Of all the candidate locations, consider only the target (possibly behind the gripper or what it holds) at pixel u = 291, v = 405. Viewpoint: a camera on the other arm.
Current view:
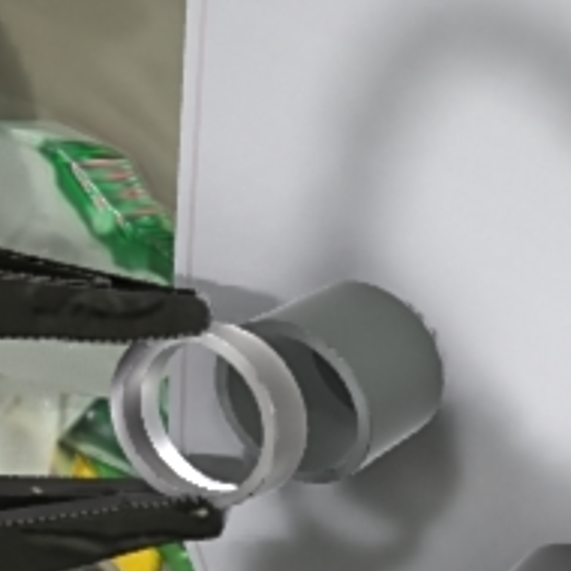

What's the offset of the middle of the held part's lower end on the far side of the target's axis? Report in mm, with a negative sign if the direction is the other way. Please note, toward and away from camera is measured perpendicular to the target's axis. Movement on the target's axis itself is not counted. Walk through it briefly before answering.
Leading end at (226, 412), target at (291, 405)
Gap along the axis ≈ 5.1 mm
Pushed straight on, it lands at (248, 400)
Its miss has a component of 33.0 px away from the camera
Scale that way ≈ 5.04 px/mm
Offset = 33.0 / 5.04 = 6.5 mm
Answer: +6.5
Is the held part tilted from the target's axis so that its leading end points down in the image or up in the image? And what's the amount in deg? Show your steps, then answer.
Leading end at (226, 412)
10 mm back along its center line: (182, 422)
If it were straight, that would be at (181, 437)
The difference has a component of 12.7 px up in the image
At about 7.67 px/mm, that's 12.7 / 7.67 = 1.7 mm
Its rear end leans asin(1.7 / 10) = 10° that way, so its leading end points down in the image
Answer: Down, 10°
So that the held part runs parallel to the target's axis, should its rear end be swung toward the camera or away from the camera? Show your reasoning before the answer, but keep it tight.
Leading end at (226, 412)
10 mm back along its center line: (182, 422)
If it were straight, that would be at (181, 437)
The difference has a component of 8.2 px toward the camera
At about 5.17 px/mm, that's 8.2 / 5.17 = 1.6 mm
Its rear end leans asin(1.6 / 10) = 9° that way, so its leading end points away from the camera
Answer: Away
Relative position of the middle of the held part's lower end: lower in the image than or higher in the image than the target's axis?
Higher
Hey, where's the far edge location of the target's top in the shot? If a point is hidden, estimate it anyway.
(234, 436)
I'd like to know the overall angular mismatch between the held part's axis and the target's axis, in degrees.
13°
